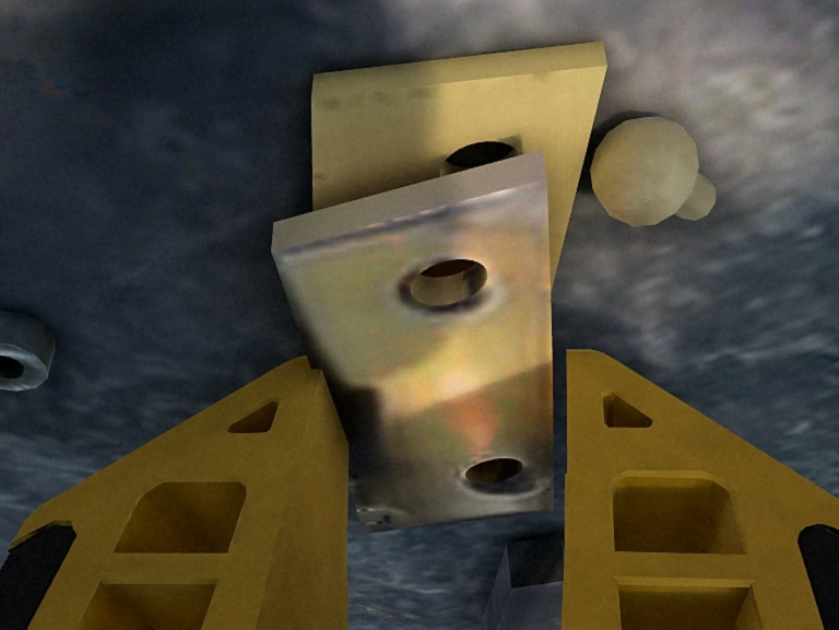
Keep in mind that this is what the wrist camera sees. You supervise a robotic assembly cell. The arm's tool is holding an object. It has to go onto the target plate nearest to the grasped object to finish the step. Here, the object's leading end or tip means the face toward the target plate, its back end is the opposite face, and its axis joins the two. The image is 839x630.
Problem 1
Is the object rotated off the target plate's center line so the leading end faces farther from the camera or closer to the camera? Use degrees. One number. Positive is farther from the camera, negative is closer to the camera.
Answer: -1

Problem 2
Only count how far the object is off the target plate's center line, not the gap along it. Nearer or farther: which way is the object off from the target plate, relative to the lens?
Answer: Farther

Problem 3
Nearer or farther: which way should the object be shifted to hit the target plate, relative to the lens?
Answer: Nearer

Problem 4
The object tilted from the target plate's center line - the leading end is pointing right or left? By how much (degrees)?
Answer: 0 degrees
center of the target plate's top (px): (428, 307)
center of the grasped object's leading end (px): (434, 374)
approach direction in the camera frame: [-0.01, -0.79, 0.62]
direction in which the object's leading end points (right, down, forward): [-0.01, -0.80, 0.60]
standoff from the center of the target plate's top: 4.4 mm
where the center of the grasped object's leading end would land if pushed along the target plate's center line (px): (433, 343)
